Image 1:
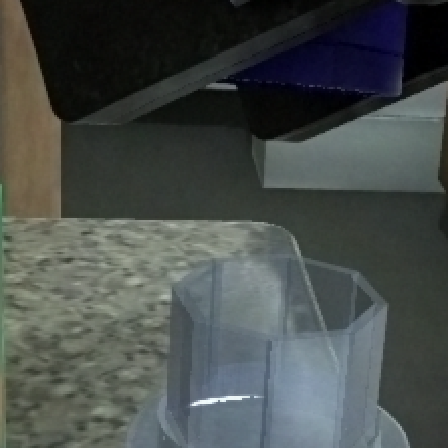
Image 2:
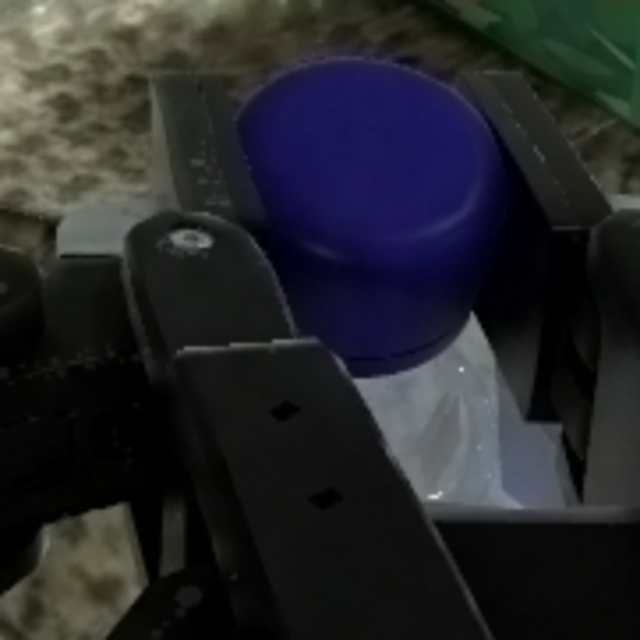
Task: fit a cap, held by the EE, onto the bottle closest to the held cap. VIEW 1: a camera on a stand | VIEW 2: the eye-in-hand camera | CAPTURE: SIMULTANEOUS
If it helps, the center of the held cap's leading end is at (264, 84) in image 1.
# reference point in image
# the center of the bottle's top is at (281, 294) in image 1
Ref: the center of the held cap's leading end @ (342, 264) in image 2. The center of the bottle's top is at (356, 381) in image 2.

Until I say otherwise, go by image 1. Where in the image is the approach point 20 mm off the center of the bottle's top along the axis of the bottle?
(293, 122)
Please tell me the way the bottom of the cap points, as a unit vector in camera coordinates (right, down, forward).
[-0.09, 0.99, 0.10]
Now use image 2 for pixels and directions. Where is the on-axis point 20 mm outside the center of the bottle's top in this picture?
(338, 317)
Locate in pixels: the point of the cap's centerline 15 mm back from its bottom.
(361, 181)
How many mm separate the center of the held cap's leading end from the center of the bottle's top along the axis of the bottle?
22.7 mm
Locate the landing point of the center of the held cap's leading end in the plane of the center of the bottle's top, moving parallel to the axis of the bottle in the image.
(362, 341)
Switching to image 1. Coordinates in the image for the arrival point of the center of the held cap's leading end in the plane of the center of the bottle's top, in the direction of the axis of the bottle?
(252, 278)
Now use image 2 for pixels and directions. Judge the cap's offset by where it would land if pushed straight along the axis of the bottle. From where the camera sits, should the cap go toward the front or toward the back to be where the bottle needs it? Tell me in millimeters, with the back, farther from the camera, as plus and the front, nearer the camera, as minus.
-4.8 mm
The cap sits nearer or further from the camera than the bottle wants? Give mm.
Further, 4.8 mm.
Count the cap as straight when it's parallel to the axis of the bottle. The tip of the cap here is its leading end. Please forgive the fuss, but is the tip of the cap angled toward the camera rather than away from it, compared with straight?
Yes
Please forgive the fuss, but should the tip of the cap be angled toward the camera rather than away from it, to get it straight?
No
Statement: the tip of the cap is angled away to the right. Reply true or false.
false
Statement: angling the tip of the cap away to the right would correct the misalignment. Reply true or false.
true
